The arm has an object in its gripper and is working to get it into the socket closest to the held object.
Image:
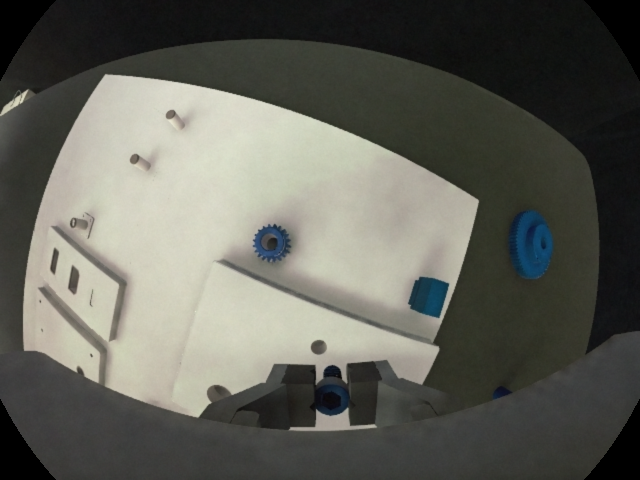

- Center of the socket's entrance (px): (319,347)
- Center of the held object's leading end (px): (332,372)
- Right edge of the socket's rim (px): (326,345)
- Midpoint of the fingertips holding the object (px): (331,378)
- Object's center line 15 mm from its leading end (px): (332,385)
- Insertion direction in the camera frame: [-0.07, 0.08, 0.99]
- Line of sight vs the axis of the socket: 20.6°
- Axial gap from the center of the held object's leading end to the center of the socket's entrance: 34.2 mm
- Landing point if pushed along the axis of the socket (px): (325,347)
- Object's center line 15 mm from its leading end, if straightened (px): (336,389)
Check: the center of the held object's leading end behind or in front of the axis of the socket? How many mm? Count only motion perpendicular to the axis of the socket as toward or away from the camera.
0.8 mm behind
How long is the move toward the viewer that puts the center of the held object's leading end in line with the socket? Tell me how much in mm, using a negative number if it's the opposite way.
0.8
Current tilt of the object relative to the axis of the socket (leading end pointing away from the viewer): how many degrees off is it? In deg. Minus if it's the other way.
7.0
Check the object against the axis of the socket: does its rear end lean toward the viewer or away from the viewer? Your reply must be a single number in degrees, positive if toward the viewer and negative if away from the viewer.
7.0
